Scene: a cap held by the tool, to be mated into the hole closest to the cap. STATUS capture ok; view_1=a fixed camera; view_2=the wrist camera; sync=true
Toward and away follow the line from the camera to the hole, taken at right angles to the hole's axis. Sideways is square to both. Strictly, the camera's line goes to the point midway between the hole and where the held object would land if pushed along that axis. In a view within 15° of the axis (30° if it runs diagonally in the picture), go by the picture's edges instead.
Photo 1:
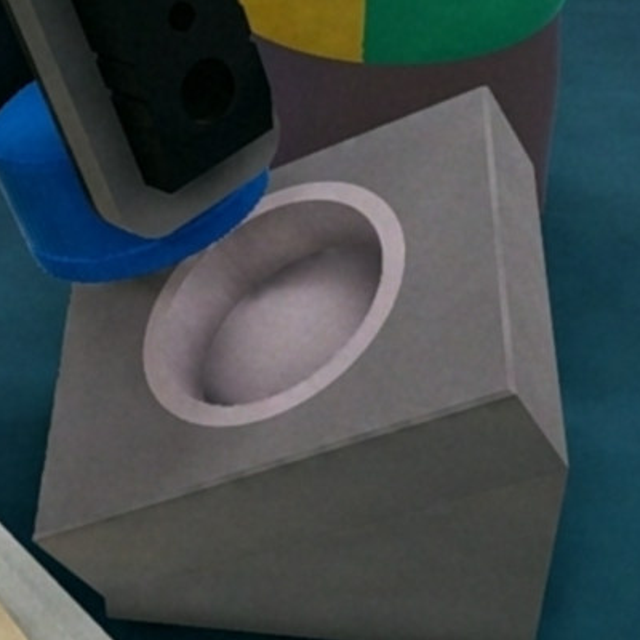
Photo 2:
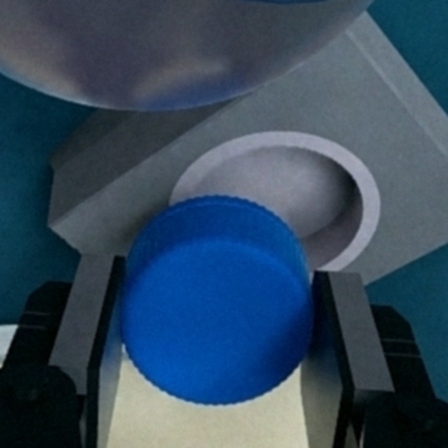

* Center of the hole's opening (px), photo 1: (268, 298)
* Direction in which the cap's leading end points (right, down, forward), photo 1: [0.31, 0.77, 0.56]
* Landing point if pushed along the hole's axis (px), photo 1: (214, 282)
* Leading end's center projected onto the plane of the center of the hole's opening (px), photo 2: (214, 219)
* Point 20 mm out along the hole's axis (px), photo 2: (279, 298)
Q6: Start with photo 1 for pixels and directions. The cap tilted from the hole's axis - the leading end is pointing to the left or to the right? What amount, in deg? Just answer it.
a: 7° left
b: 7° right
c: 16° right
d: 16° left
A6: d
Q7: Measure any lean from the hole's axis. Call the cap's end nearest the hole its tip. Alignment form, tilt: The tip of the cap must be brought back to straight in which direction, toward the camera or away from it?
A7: The tip must be brought back 7° away from the camera.
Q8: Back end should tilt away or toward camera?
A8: toward
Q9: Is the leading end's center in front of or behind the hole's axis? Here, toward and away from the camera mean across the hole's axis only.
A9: Behind
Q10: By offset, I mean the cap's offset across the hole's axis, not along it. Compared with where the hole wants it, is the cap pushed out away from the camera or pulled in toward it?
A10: Pushed out
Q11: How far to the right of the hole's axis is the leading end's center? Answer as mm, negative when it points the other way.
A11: -4
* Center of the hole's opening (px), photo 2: (273, 217)
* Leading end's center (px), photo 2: (215, 279)
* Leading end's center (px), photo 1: (151, 210)
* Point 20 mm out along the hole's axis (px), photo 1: (183, 197)
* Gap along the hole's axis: 15 mm
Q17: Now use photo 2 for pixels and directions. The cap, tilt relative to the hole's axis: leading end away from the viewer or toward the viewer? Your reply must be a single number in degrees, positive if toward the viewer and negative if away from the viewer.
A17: -18
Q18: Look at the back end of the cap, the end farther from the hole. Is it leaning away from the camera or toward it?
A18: Toward it
